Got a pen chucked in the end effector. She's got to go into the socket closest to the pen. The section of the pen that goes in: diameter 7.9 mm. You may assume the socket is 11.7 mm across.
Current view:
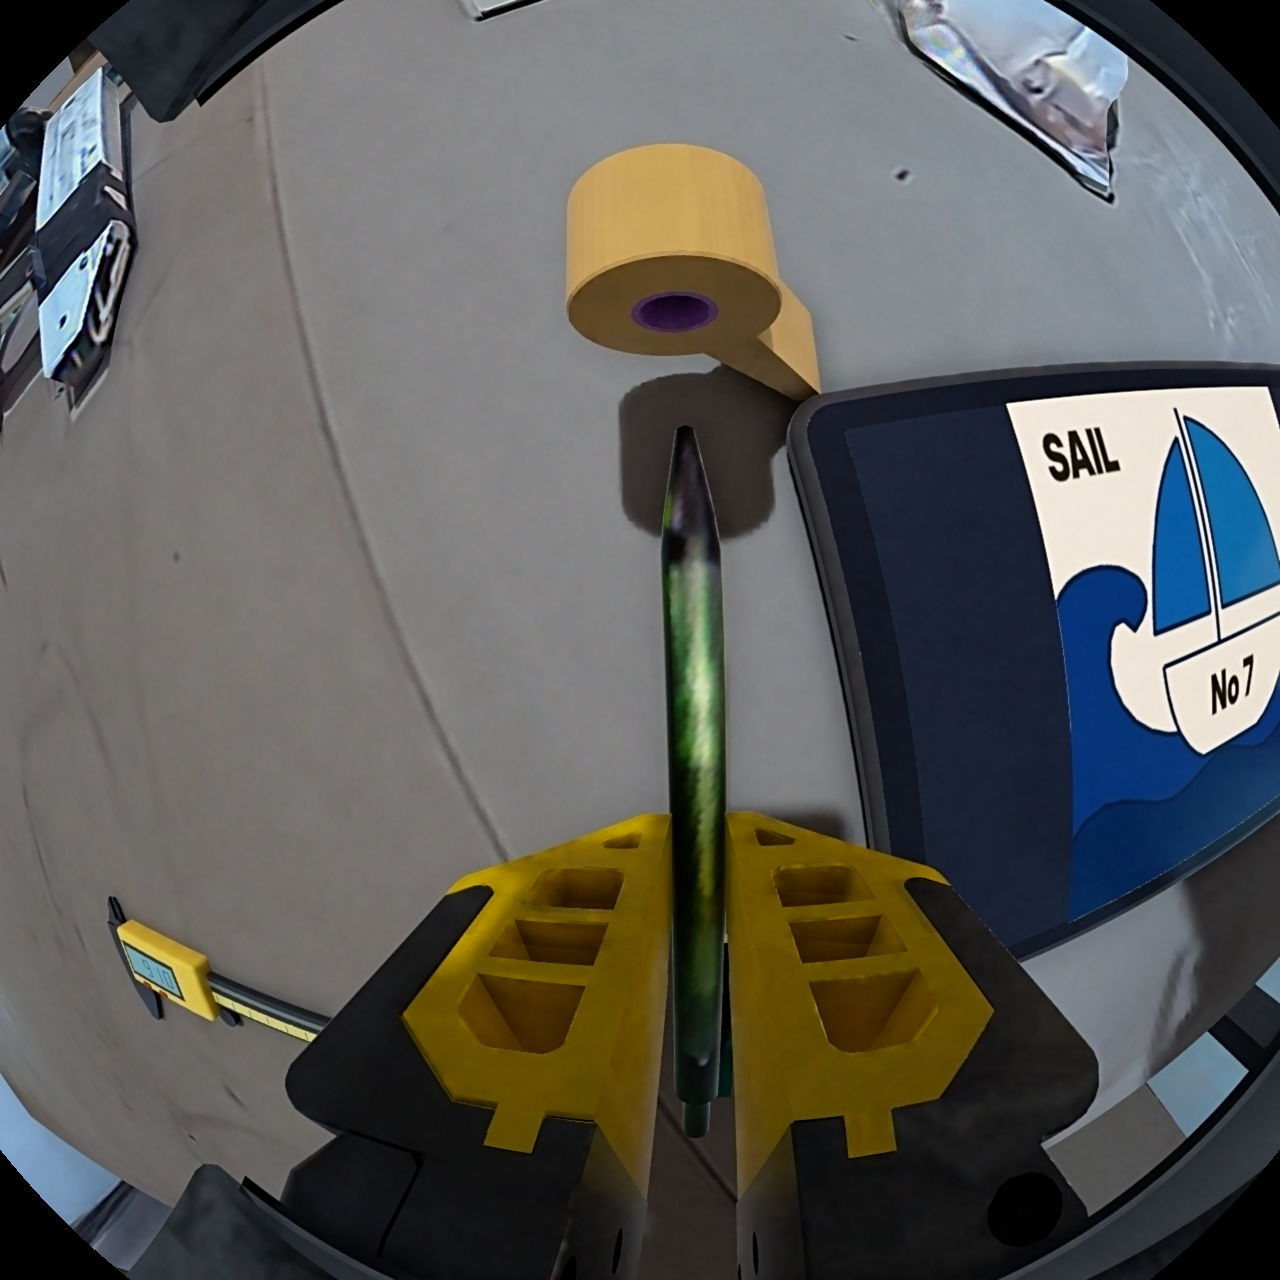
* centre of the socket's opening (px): (674, 313)
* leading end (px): (684, 423)
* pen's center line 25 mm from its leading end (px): (692, 577)
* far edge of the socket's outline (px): (676, 329)
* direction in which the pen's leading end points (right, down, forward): [-0.04, -1.00, -0.06]
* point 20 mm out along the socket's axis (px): (681, 423)
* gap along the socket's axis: 19.0 mm
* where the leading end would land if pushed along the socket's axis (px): (677, 321)
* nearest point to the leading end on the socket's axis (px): (681, 417)

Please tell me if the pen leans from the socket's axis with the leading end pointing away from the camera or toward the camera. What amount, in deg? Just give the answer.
0 degrees

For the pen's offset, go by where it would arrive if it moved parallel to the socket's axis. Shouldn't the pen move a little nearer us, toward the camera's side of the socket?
Yes

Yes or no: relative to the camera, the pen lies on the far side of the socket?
Yes
